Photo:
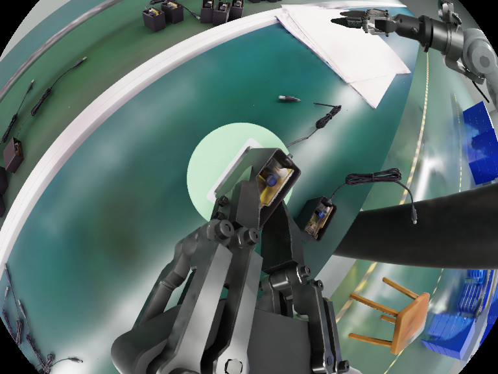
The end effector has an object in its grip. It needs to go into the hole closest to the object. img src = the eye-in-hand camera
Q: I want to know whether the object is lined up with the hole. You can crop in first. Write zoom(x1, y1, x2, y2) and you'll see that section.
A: zoom(200, 110, 320, 230)
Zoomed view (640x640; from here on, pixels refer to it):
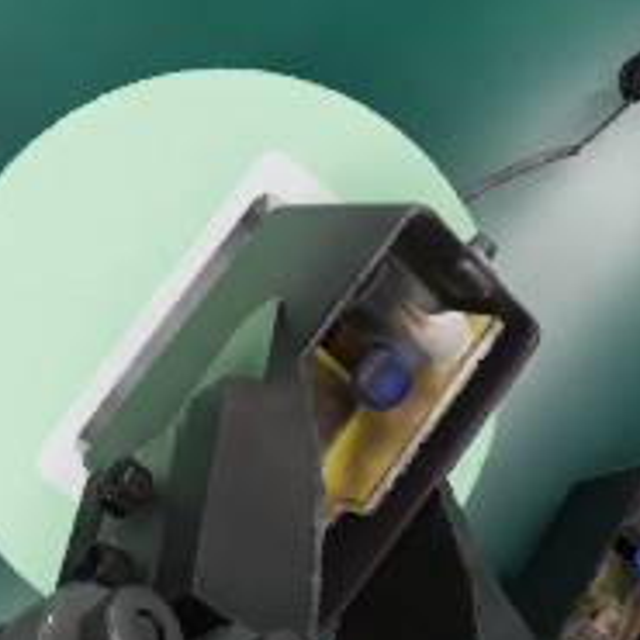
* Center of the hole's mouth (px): (235, 368)
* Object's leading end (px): (240, 380)
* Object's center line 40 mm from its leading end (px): (371, 429)
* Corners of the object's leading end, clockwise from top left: (278, 196), (392, 305), (204, 559), (72, 463)
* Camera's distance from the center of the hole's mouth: 16.4 cm

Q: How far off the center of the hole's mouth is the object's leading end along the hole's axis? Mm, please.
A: Unclear when looking along the axis: probably 4 to 21 mm. A side view would settle it.
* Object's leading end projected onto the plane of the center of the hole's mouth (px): (227, 373)
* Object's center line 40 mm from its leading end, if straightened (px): (319, 419)

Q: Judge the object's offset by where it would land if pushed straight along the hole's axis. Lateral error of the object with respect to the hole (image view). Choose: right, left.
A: Left

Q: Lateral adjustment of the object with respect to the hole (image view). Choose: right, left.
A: Right

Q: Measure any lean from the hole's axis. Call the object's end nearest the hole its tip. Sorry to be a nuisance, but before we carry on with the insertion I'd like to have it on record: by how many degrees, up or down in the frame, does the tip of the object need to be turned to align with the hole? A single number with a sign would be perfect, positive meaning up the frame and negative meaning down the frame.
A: -2°

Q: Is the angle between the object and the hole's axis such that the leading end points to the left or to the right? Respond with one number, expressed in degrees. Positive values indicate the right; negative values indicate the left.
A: -9

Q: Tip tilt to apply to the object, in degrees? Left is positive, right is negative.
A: -9°
